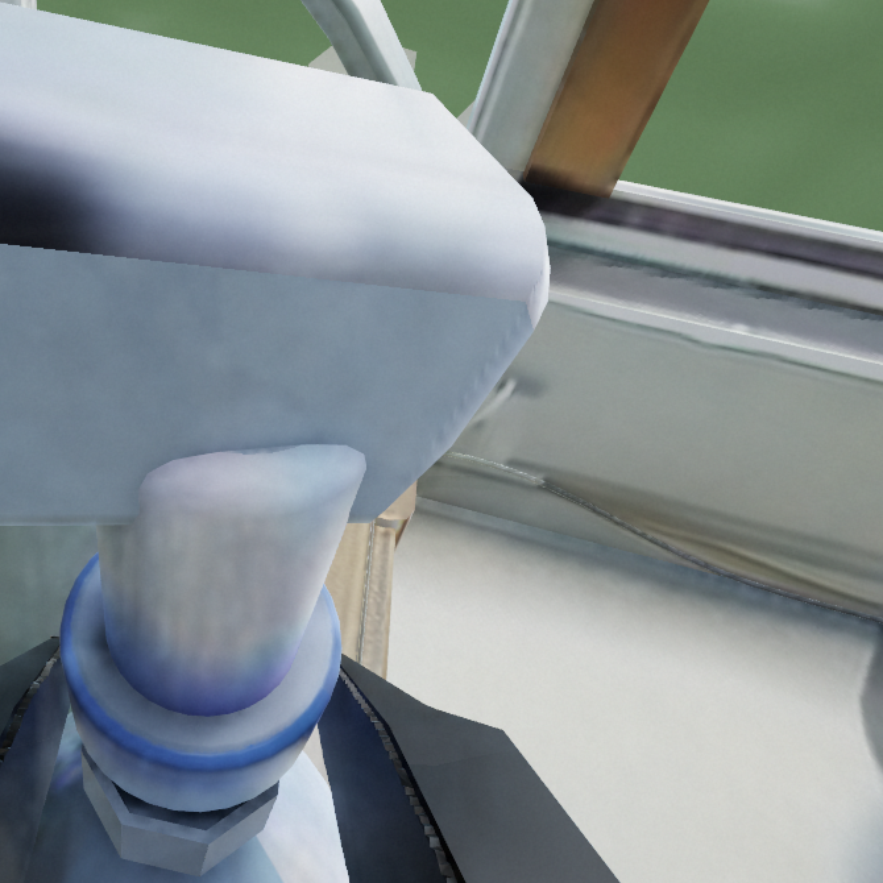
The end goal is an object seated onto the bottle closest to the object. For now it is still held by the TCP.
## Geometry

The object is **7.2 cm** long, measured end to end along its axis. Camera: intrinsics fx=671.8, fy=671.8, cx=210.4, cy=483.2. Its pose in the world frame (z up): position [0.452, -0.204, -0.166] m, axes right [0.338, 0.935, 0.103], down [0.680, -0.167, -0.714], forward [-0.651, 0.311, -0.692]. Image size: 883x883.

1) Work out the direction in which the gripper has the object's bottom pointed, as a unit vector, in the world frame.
[-0.09, 0.06, -0.99]
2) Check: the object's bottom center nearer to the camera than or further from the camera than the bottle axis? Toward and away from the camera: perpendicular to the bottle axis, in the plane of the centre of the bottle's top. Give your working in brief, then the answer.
Bottom at [195, 679], bottle at [187, 733]
Gap along the axis ≈ 4.0 mm
Pushed straight on, it lands at [192, 694]
Its miss has a component of 39.3 px further from the camera
Scale that way ≈ 7.08 px/mm
Offset = 39.3 / 7.08 = 5.6 mm
Answer: Further
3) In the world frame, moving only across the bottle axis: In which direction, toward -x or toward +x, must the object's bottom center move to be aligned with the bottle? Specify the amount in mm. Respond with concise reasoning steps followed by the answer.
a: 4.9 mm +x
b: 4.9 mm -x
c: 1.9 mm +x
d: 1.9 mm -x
Move to the right ≈ 0.1 mm, along [0.46, 0.89, 0.00]
Move further from the camera ≈ -5.5 mm, along [-0.89, 0.46, 0.00]
x: 0.1 × 0.46 + -5.5 × -0.89 = 4.9 mm
Answer: a
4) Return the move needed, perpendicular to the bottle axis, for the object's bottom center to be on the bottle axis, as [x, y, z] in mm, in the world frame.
[5.0, -2.4, 0.0]
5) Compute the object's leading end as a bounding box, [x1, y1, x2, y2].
[70, 575, 316, 810]
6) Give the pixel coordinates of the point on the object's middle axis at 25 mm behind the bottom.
[209, 578]
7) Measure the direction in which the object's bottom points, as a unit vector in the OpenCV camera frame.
[-0.08, 0.64, 0.76]
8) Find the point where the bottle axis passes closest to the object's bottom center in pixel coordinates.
[189, 718]
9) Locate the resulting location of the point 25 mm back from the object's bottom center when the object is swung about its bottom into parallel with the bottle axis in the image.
[215, 558]
